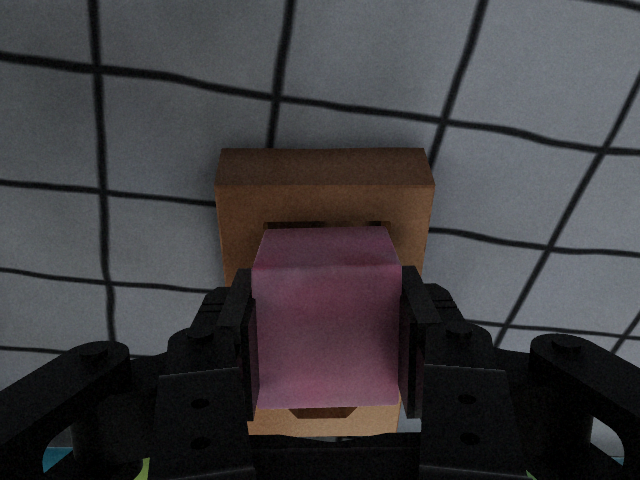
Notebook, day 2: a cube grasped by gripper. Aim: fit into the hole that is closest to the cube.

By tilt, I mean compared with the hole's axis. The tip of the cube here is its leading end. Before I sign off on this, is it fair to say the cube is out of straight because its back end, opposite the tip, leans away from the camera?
No
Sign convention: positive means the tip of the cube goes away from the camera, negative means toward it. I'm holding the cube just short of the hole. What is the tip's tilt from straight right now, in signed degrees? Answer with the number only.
22
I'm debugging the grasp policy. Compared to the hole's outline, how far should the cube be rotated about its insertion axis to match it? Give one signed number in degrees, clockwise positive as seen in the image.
2°
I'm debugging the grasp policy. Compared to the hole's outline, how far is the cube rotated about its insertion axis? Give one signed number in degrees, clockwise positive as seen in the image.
-2°
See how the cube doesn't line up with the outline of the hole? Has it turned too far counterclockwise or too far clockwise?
counterclockwise
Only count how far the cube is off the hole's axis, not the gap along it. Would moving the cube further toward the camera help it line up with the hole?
No
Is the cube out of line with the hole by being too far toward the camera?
Yes
